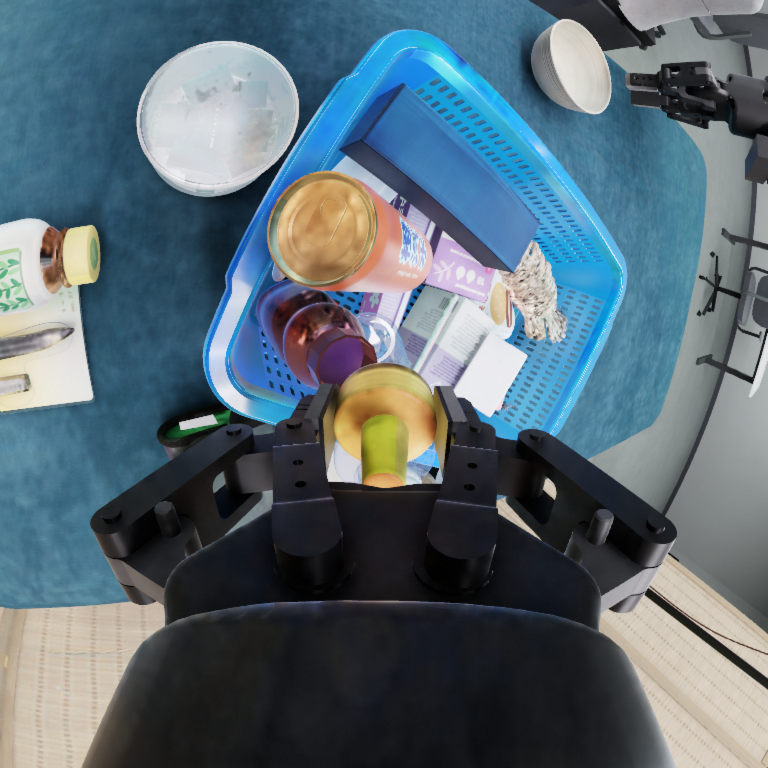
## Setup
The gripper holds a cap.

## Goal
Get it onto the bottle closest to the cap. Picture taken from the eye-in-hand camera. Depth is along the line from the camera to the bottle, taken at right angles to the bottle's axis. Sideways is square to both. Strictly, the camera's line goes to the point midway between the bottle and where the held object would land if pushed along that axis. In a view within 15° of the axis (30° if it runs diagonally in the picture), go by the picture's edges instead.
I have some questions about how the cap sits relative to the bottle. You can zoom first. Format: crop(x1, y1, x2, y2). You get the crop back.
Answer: crop(260, 250, 550, 540)
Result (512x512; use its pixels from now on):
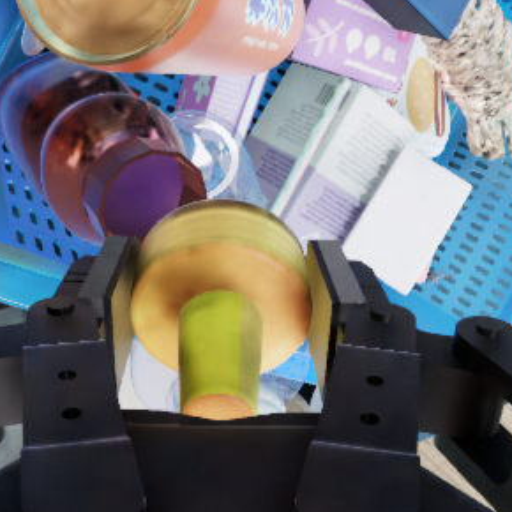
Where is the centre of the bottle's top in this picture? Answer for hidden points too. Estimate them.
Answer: x=154, y=206
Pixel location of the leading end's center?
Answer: x=221, y=268
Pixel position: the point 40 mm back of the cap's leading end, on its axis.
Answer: x=219, y=388
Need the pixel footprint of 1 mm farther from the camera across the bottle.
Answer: 2.9
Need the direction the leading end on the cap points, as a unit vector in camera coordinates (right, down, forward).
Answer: [0.01, -0.55, 0.83]
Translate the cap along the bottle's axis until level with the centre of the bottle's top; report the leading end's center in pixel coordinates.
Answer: x=154, y=208
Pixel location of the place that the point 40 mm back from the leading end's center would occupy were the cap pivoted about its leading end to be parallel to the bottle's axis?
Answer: x=314, y=351
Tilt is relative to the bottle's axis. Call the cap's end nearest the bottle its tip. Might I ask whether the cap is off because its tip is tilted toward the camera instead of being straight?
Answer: No
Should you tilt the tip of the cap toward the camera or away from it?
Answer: toward
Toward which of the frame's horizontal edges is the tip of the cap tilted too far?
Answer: Toward the top edge
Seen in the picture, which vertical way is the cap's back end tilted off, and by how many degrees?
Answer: Down, 27°
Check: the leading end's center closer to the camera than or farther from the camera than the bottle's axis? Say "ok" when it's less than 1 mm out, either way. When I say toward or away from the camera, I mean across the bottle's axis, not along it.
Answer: ok
